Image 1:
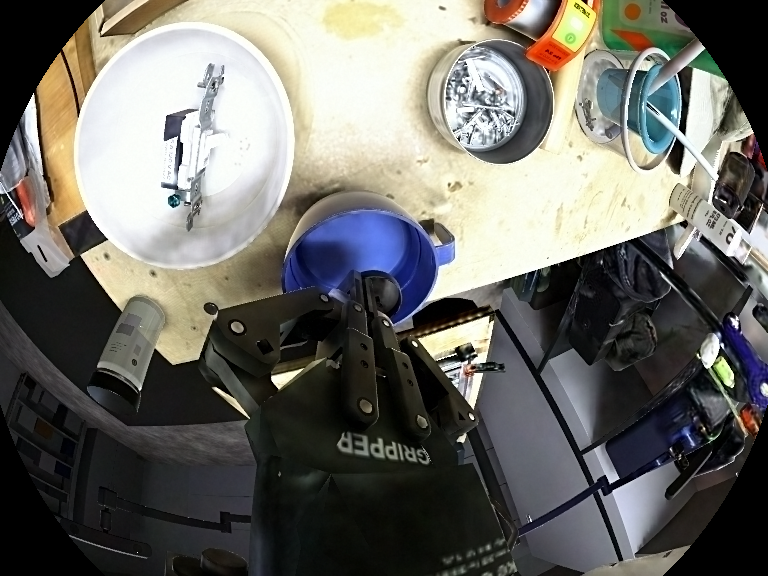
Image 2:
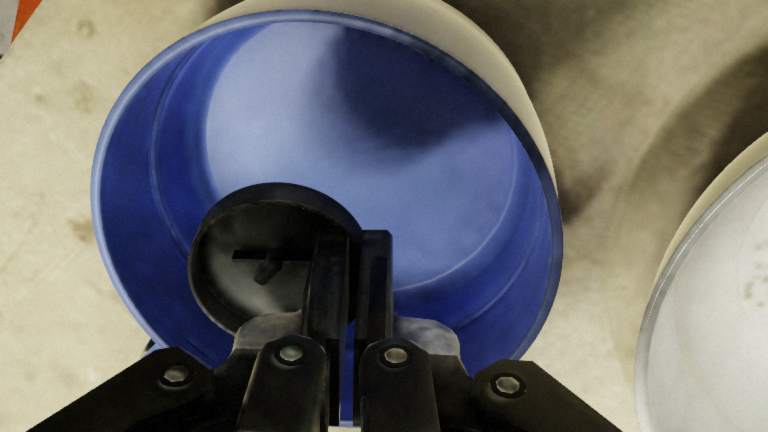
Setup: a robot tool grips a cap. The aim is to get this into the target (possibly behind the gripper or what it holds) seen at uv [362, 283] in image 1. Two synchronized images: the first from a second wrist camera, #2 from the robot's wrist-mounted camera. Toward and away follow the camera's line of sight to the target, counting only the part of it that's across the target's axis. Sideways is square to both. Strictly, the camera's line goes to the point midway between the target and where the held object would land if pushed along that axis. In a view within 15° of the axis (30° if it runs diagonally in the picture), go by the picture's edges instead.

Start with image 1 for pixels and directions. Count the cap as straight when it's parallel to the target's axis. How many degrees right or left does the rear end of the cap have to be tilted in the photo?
4° right.
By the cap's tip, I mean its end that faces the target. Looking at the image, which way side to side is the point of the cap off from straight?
Right
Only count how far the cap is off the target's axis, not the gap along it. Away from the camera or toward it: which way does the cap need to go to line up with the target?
toward
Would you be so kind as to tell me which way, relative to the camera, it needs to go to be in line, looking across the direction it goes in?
Toward the camera
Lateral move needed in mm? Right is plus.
-4.0 mm
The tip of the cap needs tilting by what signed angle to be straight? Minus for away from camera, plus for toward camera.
+7°
